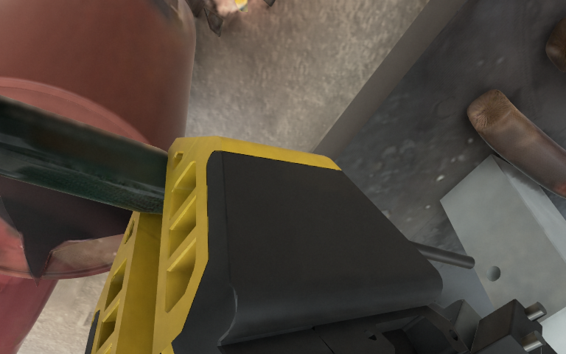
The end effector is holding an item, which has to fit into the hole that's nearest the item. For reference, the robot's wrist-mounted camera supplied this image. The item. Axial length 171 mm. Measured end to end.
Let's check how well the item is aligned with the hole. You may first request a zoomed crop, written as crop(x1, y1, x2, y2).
crop(400, 170, 530, 300)
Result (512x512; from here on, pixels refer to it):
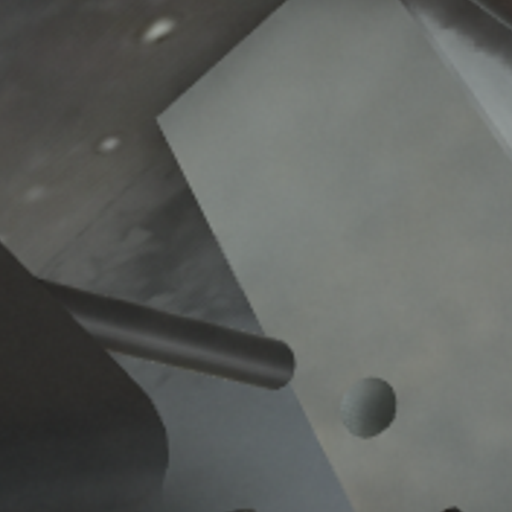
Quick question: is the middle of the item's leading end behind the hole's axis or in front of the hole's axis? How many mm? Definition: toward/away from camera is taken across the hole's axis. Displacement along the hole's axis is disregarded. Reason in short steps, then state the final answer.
Leading end at [277, 366], hole at [368, 407]
Gap along the axis ≈ 11.5 mm
Pushed straight in, it lands at [355, 397]
Its miss has a component of 15.1 px away from the viewer
Scale that way ≈ 8.82 px/mm
Offset = 15.1 / 8.82 = 1.7 mm
So: Behind, 1.7 mm
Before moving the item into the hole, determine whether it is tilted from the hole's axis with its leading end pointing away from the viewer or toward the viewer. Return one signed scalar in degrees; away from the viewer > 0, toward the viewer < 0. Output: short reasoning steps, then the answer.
If it were straight, the item would be seen about 41° from end-on
It's seen about 39° from end-on
Its tail end leans 41 - 39 = 2° toward the viewer, so its leading end points away from the viewer
So: +2
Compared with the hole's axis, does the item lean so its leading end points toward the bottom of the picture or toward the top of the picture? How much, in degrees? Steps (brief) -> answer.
Leading end at [277, 366]
20 mm back along its center line: [131, 324]
If it were straight, that would be at [131, 306]
The difference has a component of 16.8 px toward the bottom of the picture
At about 10.99 px/mm, that's 16.8 / 10.99 = 1.5 mm
Its tail end leans asin(1.5 / 20) = 4° that way, so its leading end points toward the top of the picture
So: Up, 4°
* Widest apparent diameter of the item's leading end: 52 px
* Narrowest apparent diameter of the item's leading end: 44 px
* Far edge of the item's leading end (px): [257, 358]
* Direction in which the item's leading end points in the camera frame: [0.84, 0.27, 0.46]
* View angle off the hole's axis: 39°
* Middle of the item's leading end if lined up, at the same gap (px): [289, 375]
